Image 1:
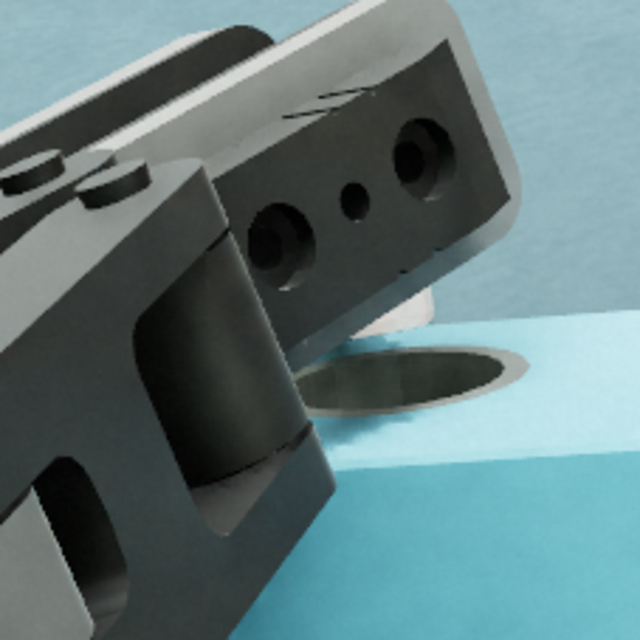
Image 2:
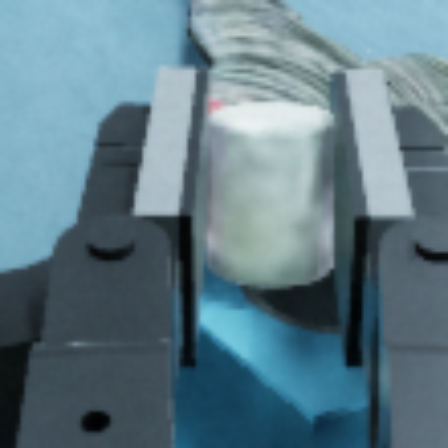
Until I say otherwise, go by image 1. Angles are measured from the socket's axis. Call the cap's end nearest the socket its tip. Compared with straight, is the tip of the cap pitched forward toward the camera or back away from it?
The tip is pitched forward toward the camera.
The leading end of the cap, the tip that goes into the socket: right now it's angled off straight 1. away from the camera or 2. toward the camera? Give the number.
2
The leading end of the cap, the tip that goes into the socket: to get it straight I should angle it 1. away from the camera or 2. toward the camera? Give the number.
1
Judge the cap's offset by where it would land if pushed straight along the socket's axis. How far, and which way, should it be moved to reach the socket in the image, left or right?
4.7 mm right
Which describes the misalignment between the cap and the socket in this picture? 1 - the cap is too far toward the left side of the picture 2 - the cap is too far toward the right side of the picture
1
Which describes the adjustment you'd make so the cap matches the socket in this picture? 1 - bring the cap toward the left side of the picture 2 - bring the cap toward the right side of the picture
2
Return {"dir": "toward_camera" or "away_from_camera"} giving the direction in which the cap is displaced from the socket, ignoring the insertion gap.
{"dir": "away_from_camera"}
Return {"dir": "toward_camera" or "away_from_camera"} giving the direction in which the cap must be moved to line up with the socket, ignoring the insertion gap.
{"dir": "toward_camera"}
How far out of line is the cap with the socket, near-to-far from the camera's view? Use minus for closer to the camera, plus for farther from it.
+5.9 mm
